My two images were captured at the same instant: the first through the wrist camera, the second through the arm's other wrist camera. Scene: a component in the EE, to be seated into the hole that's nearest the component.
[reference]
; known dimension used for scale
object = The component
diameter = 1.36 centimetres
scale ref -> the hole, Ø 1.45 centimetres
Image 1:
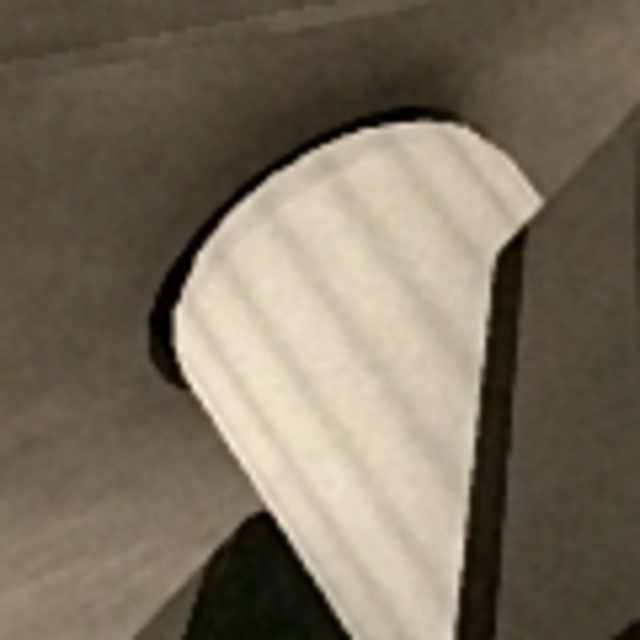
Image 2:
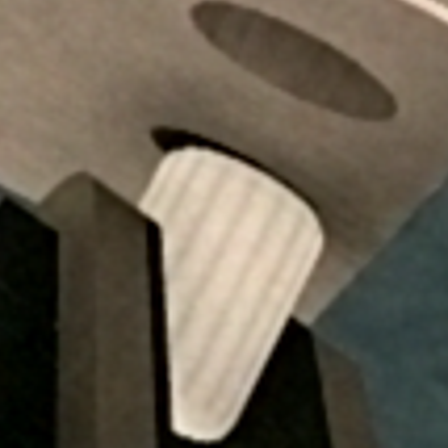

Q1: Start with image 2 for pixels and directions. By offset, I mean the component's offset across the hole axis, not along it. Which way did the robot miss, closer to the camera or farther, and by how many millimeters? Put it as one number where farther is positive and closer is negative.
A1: -0.7 mm

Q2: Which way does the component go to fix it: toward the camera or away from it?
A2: Away from the camera, 0.7 mm.

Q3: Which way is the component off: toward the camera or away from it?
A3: Toward the camera, 0.7 mm.

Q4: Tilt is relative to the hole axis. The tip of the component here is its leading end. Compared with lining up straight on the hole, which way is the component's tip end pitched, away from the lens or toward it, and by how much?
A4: Away from the lens, 2°

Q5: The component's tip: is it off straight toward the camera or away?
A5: Away, by 2°.

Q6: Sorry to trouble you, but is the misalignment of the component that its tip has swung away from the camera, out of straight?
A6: Yes

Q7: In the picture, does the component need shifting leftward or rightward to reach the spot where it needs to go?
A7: It needs shifting leftward.
